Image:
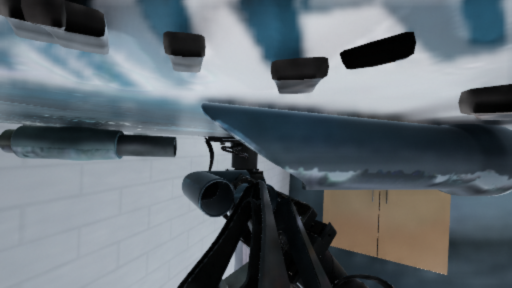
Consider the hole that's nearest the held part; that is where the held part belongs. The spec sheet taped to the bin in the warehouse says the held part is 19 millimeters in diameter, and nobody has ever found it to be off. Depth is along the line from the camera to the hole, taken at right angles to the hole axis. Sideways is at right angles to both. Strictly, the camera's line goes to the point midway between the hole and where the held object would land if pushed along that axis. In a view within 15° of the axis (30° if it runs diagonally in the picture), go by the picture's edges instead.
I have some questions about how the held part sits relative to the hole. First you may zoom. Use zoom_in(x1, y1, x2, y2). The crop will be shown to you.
zoom_in(160, 120, 300, 260)
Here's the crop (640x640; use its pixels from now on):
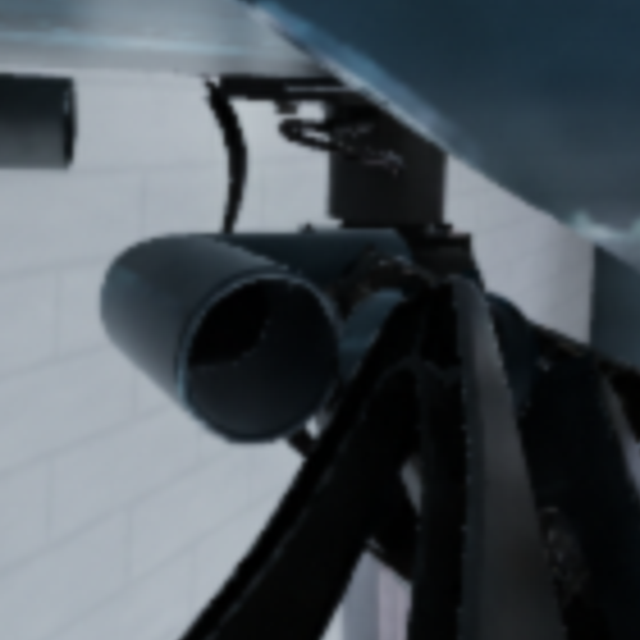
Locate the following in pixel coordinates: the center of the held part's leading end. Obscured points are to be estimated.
(386, 353)
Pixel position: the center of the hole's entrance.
(265, 356)
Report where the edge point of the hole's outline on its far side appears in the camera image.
(325, 388)
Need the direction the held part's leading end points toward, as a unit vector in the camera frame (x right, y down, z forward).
[-0.62, 0.14, 0.77]
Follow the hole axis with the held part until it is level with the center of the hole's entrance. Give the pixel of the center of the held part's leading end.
(362, 341)
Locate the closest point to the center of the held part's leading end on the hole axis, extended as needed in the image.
(285, 369)
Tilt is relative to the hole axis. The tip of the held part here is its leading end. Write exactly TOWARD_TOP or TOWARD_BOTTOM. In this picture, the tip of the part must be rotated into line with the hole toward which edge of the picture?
TOWARD_TOP
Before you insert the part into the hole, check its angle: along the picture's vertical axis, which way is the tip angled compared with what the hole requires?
Down
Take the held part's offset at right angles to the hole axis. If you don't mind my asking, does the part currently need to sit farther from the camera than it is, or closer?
closer
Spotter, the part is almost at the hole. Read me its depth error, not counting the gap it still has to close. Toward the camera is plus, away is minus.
-14.3 mm
